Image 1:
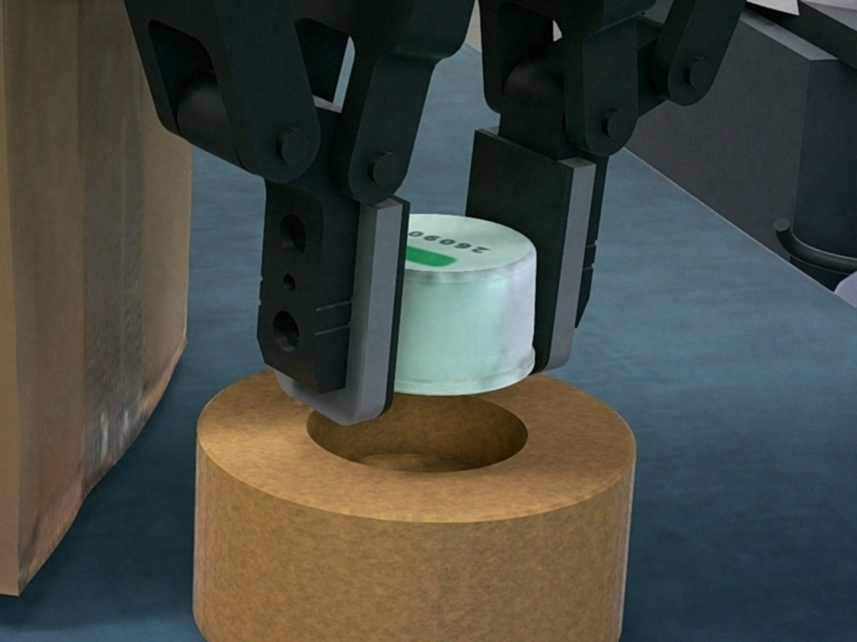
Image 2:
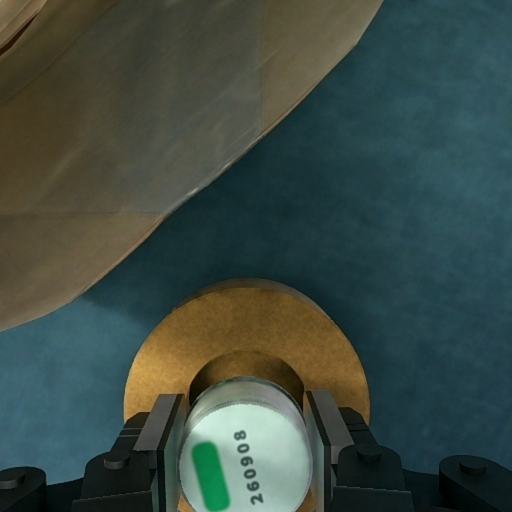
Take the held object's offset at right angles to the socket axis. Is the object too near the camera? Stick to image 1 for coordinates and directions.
Yes
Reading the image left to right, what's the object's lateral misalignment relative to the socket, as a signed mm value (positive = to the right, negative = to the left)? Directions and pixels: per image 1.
+1.6 mm
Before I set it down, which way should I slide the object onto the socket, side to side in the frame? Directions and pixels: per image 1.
Left
